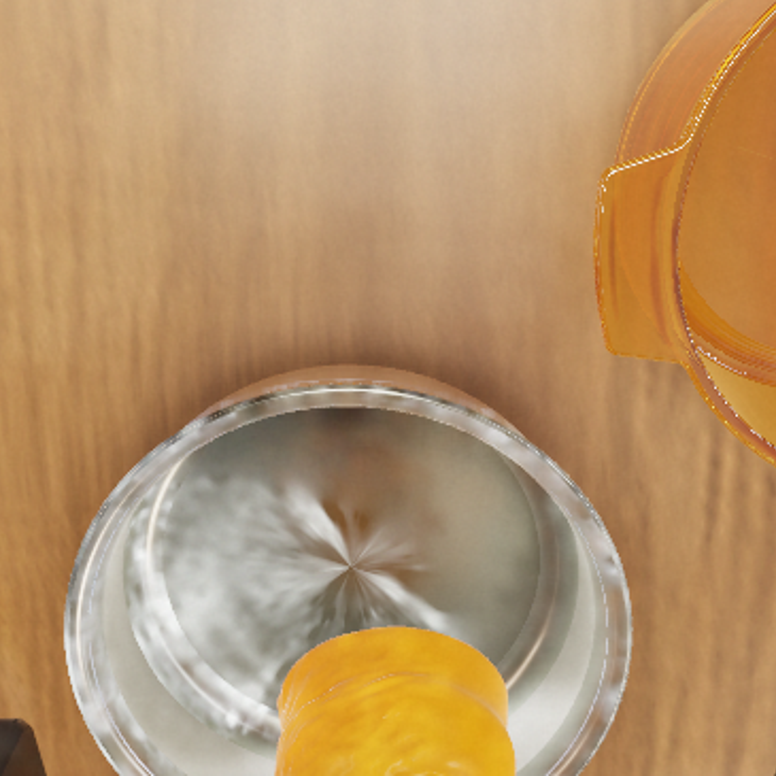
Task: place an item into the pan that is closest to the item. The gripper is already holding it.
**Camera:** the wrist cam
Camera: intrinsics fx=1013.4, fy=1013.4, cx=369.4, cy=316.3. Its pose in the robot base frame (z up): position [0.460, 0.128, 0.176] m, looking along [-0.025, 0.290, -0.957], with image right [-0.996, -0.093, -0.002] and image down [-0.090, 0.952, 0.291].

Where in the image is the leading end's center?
(392, 701)
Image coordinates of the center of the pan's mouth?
(348, 652)
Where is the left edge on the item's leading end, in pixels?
(278, 701)
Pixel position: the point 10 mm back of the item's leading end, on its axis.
(394, 755)
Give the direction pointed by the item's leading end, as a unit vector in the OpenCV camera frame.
[0.00, -0.52, 0.85]
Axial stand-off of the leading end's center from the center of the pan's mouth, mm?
6.1 mm
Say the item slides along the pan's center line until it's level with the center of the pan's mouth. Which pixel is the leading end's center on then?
(392, 678)
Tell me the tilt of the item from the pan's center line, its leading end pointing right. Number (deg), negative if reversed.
0
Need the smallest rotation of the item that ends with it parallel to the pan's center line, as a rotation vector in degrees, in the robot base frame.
[14, 2, 0]
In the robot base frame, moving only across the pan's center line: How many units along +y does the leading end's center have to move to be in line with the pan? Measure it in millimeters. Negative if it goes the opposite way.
-4.4
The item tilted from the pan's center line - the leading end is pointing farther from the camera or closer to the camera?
closer
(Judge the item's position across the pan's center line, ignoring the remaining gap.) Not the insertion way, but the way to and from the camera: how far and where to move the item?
5.1 mm closer to the camera
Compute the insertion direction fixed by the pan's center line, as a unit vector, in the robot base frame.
[0.00, 0.00, -1.00]
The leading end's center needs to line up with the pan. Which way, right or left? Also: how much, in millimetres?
left, 7.5 mm
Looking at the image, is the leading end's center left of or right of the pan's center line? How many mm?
right, 7.5 mm
